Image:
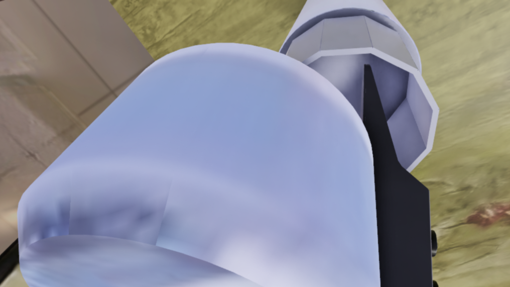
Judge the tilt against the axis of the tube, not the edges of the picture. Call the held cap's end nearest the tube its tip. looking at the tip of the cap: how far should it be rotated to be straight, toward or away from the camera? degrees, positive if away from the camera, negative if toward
+6.9°
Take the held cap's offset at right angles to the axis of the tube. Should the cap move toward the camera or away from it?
away
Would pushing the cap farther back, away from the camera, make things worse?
No
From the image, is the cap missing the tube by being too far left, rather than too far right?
Yes
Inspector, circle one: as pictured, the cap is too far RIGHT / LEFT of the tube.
Left
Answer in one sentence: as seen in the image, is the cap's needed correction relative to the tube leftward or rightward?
Its needed correction is rightward.
